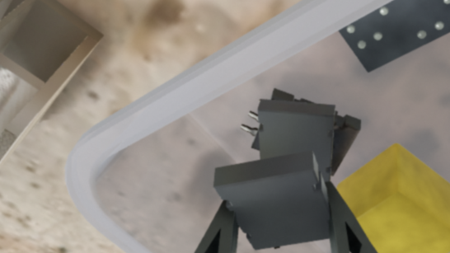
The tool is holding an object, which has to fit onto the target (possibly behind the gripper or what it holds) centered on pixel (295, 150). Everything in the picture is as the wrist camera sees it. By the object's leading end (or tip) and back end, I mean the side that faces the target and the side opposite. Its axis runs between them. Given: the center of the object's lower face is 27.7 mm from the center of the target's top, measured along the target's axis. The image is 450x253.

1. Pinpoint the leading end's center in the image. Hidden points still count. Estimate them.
(280, 194)
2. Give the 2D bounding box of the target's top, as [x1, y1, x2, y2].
[256, 109, 334, 187]
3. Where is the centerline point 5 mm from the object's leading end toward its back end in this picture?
(281, 214)
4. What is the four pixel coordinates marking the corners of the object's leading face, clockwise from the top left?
(215, 167), (312, 149), (337, 217), (254, 231)
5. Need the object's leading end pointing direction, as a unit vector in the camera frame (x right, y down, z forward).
[-0.04, -0.73, 0.68]
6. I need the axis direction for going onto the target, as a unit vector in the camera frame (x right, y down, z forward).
[0.12, -0.61, 0.78]
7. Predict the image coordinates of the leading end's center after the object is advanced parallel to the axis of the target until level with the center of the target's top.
(297, 113)
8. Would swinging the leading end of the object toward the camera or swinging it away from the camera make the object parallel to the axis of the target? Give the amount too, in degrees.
Away, 8°
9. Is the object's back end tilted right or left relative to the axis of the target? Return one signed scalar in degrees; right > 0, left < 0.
+10
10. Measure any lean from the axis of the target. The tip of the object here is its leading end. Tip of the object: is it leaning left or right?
Left.
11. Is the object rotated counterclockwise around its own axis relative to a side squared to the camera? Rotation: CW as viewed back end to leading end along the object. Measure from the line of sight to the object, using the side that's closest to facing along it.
Yes
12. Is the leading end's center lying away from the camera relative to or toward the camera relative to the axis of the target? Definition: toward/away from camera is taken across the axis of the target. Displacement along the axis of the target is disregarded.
Toward
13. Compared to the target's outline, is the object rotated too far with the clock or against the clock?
against
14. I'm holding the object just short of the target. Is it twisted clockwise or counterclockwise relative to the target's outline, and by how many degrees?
Counterclockwise, 14 degrees.
